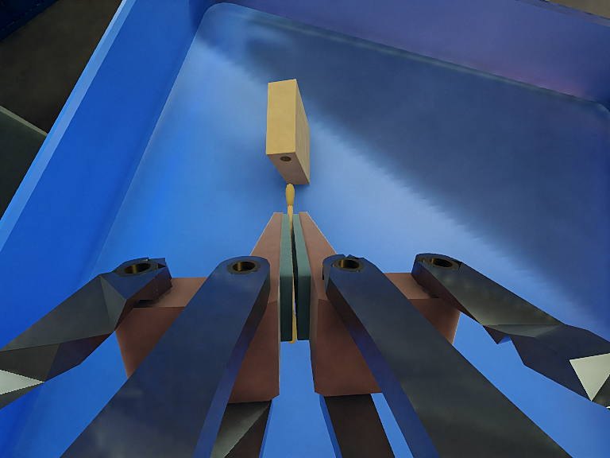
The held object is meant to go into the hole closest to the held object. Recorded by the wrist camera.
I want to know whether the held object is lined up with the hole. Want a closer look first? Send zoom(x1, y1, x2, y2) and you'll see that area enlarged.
zoom(220, 150, 340, 270)
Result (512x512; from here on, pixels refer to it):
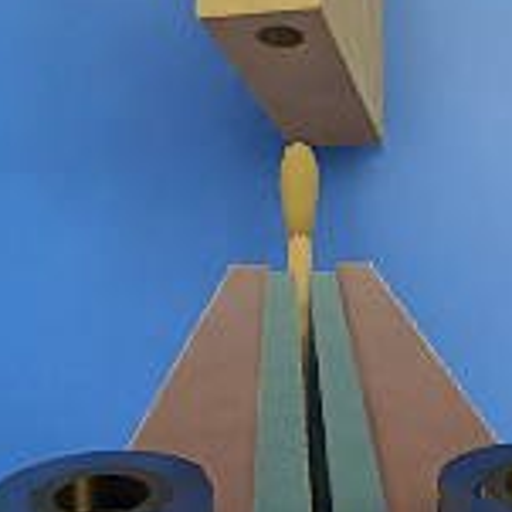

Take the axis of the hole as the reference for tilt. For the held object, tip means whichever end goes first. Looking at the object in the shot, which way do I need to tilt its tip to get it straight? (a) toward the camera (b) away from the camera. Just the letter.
a

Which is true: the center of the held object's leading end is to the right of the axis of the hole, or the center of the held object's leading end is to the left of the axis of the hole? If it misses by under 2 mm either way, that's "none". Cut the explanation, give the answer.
right

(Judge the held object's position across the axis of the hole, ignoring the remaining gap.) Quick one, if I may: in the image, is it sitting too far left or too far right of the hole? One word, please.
right

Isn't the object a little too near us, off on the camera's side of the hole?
No

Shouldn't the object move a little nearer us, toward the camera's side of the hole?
Yes
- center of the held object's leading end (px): (298, 145)
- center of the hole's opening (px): (280, 36)
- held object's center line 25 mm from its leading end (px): (300, 329)
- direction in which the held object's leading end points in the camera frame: [-0.03, -0.94, 0.35]
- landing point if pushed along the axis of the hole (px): (300, 51)
